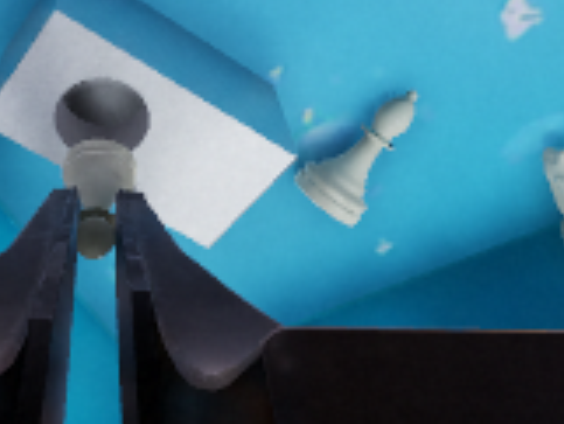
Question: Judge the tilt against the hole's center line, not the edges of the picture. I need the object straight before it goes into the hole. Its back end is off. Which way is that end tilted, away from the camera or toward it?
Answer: Away from the camera.

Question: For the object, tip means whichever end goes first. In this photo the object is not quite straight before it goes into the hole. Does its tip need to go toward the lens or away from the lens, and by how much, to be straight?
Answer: Away from the lens, 11°

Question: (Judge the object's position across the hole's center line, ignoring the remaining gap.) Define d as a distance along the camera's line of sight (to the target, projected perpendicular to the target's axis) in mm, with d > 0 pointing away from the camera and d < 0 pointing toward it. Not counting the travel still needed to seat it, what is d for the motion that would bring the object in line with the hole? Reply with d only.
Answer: -9.0

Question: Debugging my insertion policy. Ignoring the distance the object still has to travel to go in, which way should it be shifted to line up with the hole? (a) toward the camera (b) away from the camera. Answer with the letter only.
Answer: a

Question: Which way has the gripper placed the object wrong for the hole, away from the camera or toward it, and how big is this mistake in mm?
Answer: Away from the camera, 9.0 mm.
